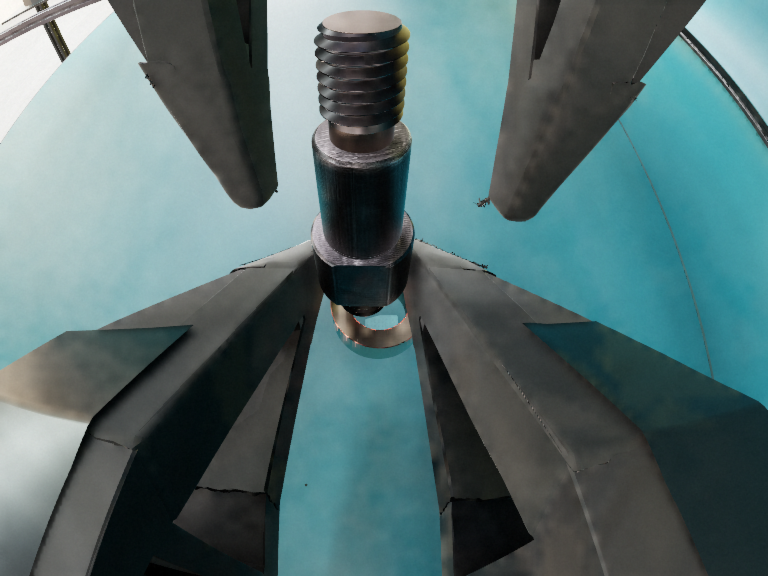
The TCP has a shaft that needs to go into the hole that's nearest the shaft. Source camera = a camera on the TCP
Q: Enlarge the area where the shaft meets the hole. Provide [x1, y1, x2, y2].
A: [220, 150, 430, 360]
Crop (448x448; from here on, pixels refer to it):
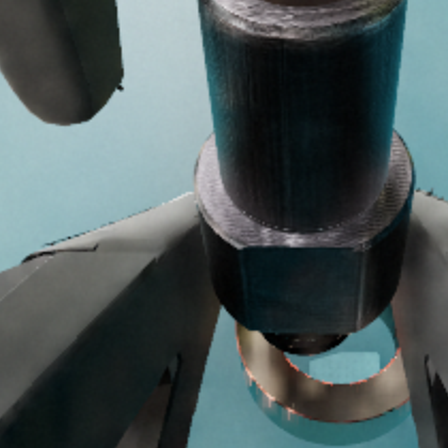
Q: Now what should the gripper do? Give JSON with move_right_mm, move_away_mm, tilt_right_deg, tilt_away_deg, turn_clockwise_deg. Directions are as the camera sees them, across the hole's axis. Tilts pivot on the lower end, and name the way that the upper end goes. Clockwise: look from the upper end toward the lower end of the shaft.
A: {"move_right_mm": 4.2, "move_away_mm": 0.2, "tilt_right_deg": 1, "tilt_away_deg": -6, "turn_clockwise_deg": 0}
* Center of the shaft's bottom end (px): [304, 316]
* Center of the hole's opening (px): [339, 322]
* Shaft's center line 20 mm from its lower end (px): [302, 212]
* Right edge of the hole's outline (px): [404, 325]
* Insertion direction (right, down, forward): [-0.05, 0.43, 0.90]
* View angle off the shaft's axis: 30°
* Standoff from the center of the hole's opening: 2.0 mm
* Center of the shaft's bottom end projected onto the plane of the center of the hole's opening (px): [304, 322]
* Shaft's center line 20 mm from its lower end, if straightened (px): [304, 230]
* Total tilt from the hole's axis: 6°
